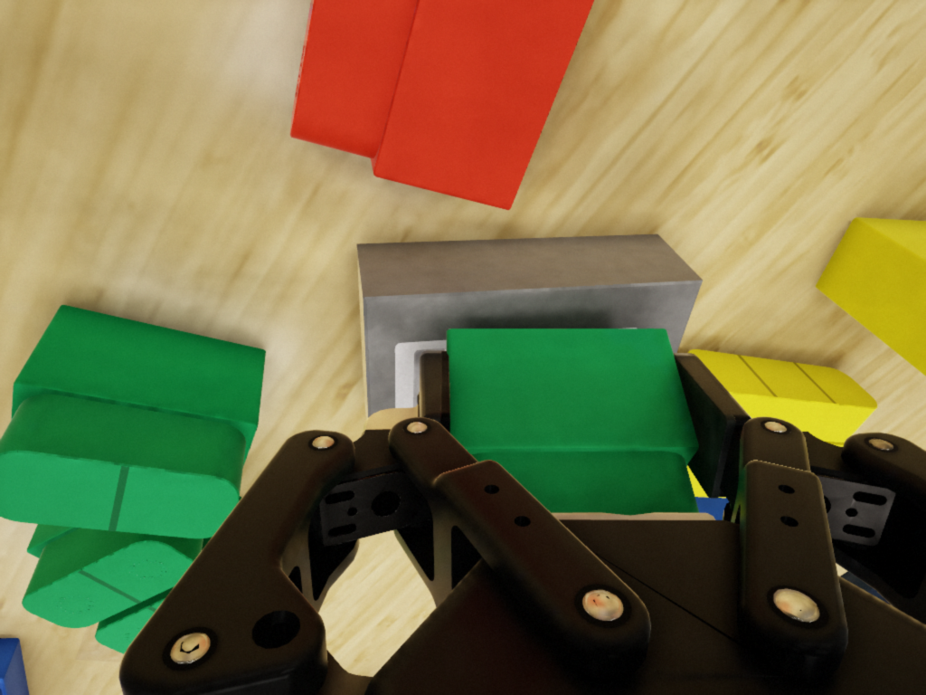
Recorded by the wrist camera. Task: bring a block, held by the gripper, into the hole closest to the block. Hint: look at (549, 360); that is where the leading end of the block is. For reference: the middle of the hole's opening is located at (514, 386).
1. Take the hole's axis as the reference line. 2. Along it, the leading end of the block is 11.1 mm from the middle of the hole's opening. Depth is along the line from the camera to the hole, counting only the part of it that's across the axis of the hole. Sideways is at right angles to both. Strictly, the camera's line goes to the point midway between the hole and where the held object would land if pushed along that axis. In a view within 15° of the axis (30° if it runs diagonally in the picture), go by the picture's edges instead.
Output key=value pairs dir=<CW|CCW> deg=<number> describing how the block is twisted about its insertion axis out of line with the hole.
dir=CCW deg=4
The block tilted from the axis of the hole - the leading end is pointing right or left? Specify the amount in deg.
14° right
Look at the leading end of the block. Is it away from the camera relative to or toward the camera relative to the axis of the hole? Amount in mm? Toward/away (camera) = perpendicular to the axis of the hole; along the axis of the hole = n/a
15.0 mm toward
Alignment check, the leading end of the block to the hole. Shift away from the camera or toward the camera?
Away
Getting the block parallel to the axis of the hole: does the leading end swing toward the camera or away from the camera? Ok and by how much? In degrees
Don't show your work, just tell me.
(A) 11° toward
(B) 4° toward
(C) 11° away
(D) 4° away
C
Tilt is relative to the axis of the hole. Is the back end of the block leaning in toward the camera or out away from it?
away
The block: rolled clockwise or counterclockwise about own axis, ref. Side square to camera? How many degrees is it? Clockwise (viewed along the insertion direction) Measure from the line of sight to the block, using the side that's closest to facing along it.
13° clockwise
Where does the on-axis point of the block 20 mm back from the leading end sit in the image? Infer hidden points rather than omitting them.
(557, 417)
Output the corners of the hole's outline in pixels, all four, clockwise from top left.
(414, 350), (620, 336), (598, 416), (412, 434)
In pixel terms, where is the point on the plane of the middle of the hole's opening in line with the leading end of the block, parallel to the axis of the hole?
(539, 338)
